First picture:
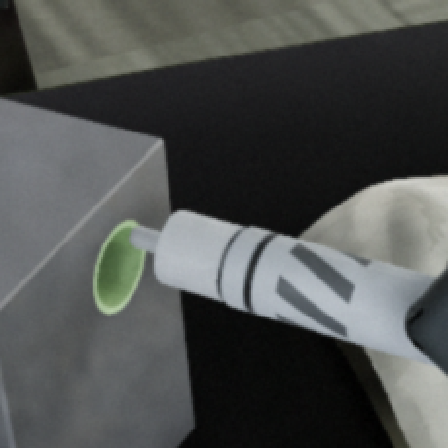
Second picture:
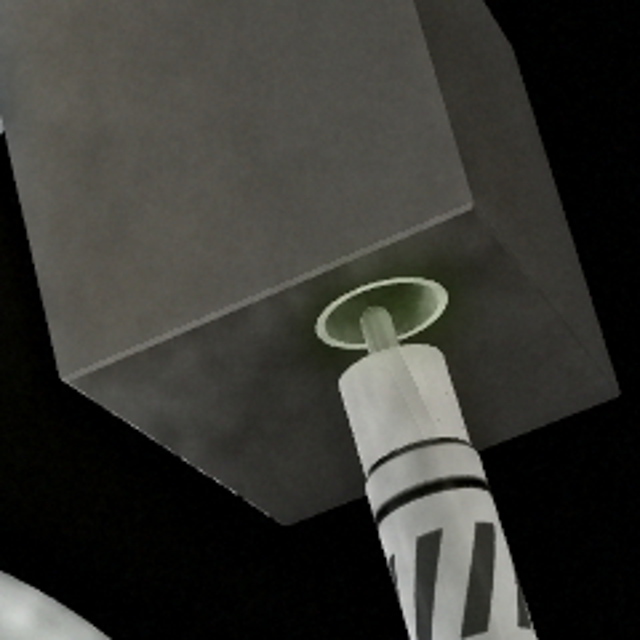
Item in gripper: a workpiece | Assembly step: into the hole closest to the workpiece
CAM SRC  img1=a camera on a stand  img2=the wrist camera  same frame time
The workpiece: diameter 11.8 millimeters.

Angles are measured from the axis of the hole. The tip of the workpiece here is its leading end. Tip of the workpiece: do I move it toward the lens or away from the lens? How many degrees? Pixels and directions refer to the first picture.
Away from the lens, 1.8°

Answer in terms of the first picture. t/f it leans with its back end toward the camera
false

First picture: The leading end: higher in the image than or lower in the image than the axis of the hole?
Higher

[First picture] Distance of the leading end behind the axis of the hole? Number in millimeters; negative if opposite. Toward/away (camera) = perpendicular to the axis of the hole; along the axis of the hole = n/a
-3.6

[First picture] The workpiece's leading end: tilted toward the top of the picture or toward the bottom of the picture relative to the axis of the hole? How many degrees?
0.4° up

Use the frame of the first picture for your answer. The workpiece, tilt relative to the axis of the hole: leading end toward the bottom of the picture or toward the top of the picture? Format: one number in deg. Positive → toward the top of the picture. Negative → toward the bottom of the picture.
0.4
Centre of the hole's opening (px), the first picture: (120, 267)
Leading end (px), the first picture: (130, 234)
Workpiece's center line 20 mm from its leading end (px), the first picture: (249, 269)
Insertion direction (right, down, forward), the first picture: [-0.81, -0.31, 0.49]
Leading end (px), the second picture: (371, 308)
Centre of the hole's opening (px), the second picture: (382, 314)
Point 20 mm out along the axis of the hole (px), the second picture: (429, 484)
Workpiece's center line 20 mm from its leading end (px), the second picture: (425, 483)
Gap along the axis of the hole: 2.1 mm
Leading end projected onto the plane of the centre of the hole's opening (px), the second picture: (366, 289)
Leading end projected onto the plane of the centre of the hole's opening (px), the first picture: (118, 231)

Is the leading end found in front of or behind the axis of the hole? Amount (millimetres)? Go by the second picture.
6.1 mm in front
